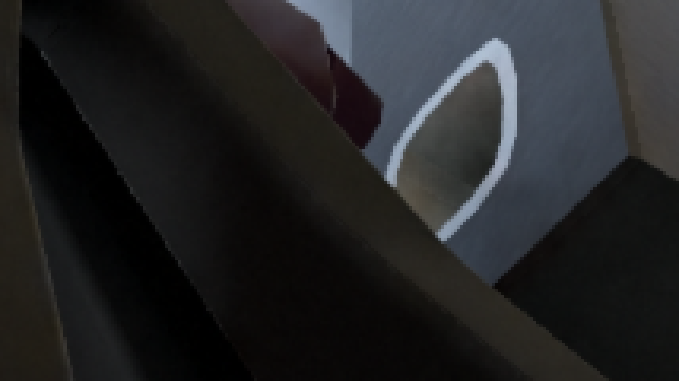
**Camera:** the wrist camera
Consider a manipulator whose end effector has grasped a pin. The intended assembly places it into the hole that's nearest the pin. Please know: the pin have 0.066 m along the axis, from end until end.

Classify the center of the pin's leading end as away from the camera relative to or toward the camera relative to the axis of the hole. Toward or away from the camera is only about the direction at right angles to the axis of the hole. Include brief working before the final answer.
Leading end at (351, 129), hole at (446, 156)
Gap along the axis ≈ 7.3 mm
Pushed straight in, it lands at (447, 184)
Its miss has a component of 15.1 px toward the camera
Scale that way ≈ 6.23 px/mm
Offset = 15.1 / 6.23 = 2.4 mm
Final answer: Toward
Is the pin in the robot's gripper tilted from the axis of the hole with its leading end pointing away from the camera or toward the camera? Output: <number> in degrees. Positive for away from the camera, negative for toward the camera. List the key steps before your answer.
If it were straight, the pin would be seen about 71° from end-on
It's seen about 57° from end-on
Its rear end leans 71 - 57 = 14° toward the camera, so its leading end points away from the camera
Final answer: 14
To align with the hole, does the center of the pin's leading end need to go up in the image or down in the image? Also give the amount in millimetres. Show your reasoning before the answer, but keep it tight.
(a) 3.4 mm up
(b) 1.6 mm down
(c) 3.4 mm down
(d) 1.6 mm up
Leading end at (351, 129), hole at (446, 156)
Gap along the axis ≈ 7.3 mm
Pushed straight in, it lands at (447, 184)
Its miss has a component of 24.6 px down in the image
Scale that way ≈ 15.82 px/mm
Offset = 24.6 / 15.82 = 1.6 mm
Final answer: d
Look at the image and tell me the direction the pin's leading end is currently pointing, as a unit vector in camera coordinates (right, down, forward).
[0.77, 0.46, 0.44]
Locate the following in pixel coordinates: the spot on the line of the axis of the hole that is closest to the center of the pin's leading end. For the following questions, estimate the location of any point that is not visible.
(352, 101)
